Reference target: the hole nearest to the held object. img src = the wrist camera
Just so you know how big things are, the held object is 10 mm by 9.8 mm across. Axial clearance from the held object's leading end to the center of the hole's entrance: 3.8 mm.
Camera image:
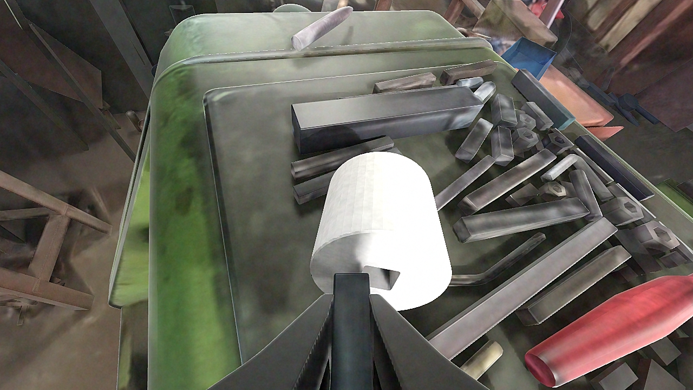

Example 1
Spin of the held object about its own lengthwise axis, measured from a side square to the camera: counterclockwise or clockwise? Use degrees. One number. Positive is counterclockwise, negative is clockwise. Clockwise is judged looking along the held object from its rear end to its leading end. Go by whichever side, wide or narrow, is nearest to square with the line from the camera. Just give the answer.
0
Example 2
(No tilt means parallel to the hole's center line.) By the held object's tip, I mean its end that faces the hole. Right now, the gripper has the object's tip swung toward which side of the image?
Left
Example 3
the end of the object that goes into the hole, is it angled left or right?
left
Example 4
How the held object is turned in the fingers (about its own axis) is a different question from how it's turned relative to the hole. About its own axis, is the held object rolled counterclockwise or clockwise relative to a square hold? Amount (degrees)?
Clockwise, 1°
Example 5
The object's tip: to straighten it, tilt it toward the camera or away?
Away, by 13°.
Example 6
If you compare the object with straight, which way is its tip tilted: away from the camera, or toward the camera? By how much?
Toward the camera, 13 degrees
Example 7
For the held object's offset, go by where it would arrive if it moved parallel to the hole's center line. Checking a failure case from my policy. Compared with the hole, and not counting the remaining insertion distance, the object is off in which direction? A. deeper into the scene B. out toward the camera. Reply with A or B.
B
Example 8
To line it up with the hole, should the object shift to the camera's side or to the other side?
the other side
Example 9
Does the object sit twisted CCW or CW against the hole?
It sits twisted 10° CCW.
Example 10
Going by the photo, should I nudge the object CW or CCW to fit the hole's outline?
Nudge it 10° CW.
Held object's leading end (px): [351, 278]
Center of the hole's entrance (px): [378, 278]
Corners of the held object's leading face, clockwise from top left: [333, 271], [369, 271], [367, 283], [335, 283]
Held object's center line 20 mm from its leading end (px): [352, 360]
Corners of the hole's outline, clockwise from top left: [364, 264], [401, 271], [390, 290], [357, 284]
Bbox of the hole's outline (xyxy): [357, 264, 401, 290]
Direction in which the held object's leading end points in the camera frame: [0.01, -0.80, 0.60]
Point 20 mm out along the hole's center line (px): [377, 349]
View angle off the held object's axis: 71°
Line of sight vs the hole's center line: 58°
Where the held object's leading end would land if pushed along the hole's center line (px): [352, 266]
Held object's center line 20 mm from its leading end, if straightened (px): [344, 355]
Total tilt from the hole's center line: 14°
